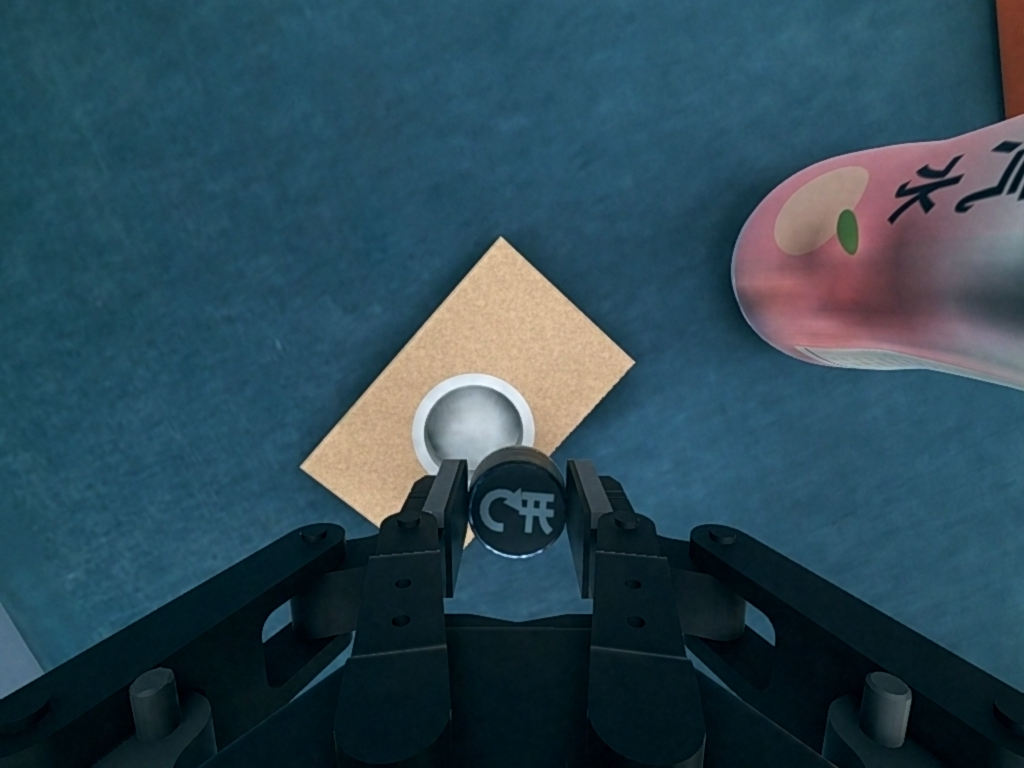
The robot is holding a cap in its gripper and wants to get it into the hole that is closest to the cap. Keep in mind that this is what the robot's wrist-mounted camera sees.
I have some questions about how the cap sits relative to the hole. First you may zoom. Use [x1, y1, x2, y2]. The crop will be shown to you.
[350, 310, 640, 600]
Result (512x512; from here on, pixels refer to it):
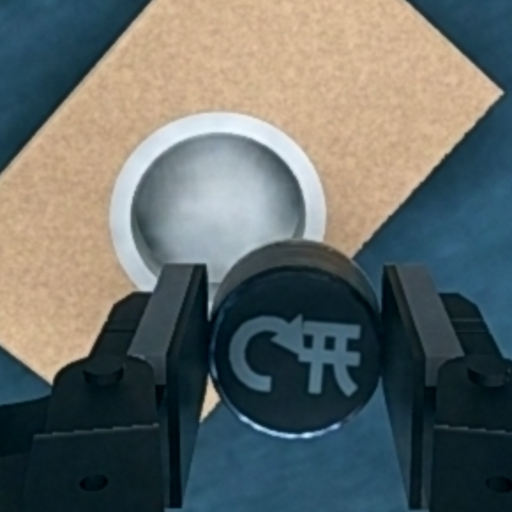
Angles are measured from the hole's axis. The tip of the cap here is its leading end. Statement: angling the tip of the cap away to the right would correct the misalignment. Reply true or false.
false
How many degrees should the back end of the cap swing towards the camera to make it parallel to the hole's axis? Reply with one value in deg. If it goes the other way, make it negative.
-6
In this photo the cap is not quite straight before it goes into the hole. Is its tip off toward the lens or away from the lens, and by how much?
Away from the lens, 6°
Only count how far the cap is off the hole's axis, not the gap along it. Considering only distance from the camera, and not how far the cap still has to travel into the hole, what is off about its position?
It is too far from the camera
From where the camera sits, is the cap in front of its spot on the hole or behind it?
behind
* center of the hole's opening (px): (218,218)
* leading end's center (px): (295,320)
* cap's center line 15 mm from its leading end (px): (294,347)
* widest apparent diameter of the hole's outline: 176 px
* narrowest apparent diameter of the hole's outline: 168 px
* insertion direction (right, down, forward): [-0.08, -0.18, 0.98]
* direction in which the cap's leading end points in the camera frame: [0.02, -0.09, 1.00]
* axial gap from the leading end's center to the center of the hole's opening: 2.17 cm
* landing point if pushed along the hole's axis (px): (285,280)
